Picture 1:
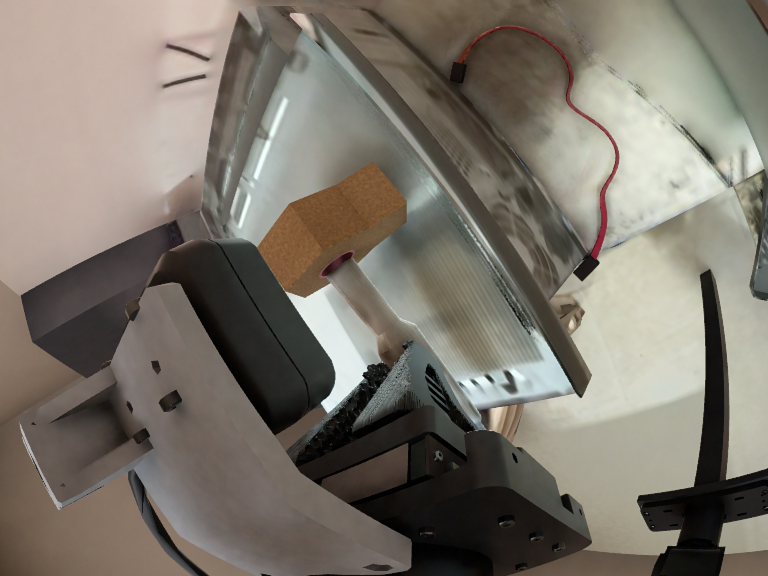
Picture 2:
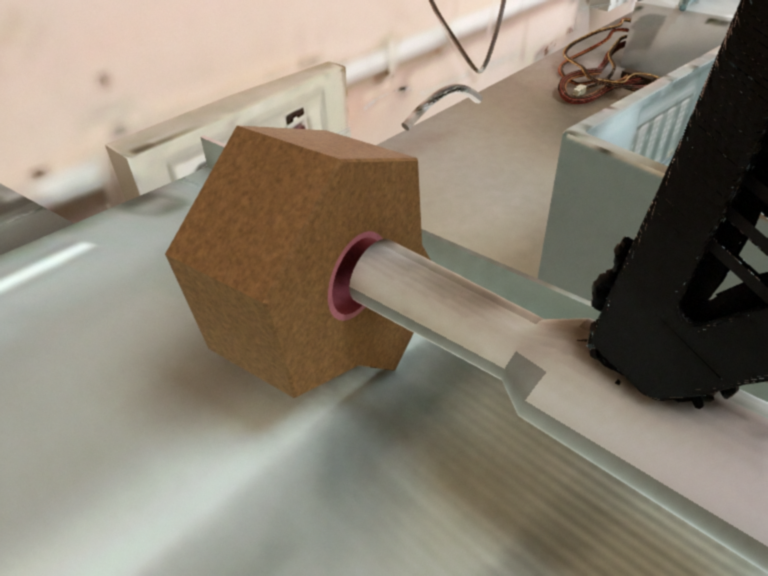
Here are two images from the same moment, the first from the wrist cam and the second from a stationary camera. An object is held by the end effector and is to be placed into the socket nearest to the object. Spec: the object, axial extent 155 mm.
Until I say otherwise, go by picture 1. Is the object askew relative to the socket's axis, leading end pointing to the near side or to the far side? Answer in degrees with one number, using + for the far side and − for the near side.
-5
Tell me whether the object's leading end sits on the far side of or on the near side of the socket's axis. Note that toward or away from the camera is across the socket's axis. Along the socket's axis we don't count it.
near side
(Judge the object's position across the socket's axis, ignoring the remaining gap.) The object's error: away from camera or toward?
Toward the camera.
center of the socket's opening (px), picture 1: (337, 264)
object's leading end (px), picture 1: (339, 267)
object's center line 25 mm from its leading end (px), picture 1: (368, 306)
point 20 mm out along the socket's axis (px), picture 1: (359, 295)
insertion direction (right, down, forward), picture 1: [-0.60, -0.79, 0.14]
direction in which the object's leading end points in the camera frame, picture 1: [-0.60, -0.80, 0.04]
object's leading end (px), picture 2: (372, 270)
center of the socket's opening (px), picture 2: (359, 275)
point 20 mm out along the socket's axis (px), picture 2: (433, 307)
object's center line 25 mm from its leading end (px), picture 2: (464, 320)
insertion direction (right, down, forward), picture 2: [-0.82, -0.35, 0.45]
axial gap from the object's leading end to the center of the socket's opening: 2 mm
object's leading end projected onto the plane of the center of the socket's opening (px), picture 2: (364, 266)
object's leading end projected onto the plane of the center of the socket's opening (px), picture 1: (336, 263)
